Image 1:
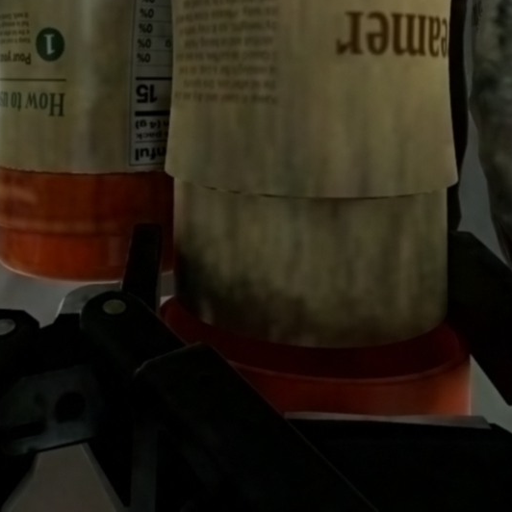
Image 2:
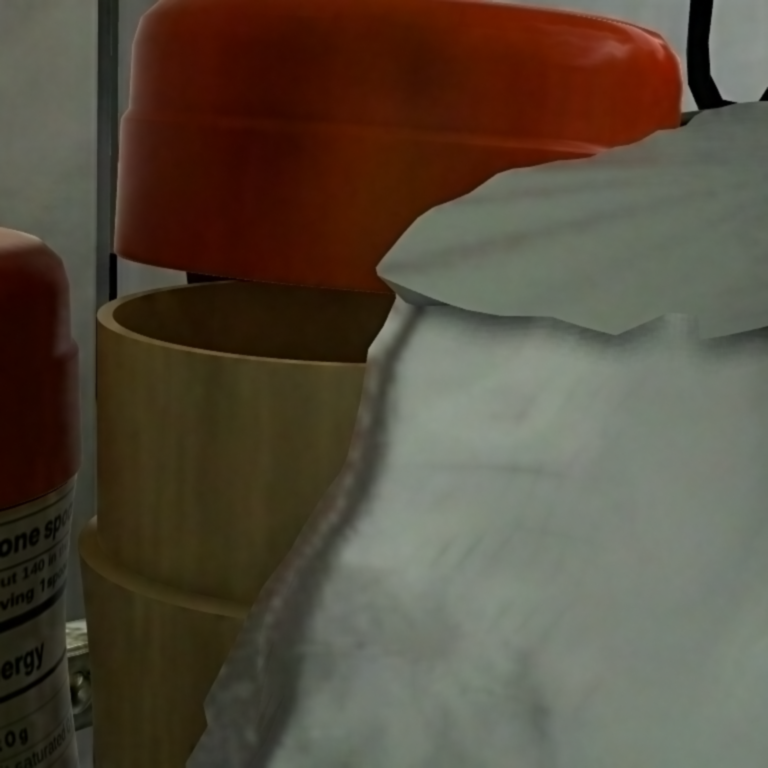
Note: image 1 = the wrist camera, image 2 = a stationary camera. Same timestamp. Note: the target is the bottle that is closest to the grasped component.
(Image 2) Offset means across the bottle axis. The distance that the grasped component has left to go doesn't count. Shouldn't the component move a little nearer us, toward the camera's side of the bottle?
Yes
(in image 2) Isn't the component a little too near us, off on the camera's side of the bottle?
No
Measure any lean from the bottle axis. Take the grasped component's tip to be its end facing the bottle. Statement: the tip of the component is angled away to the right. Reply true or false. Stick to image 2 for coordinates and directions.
false
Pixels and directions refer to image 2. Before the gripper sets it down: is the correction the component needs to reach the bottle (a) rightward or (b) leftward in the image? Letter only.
b
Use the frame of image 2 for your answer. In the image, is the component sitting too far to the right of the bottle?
Yes
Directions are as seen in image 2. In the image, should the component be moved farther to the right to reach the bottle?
No
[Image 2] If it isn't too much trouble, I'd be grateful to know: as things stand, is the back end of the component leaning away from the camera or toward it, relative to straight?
Away
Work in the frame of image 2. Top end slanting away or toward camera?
away
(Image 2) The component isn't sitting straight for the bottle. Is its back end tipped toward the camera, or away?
Away
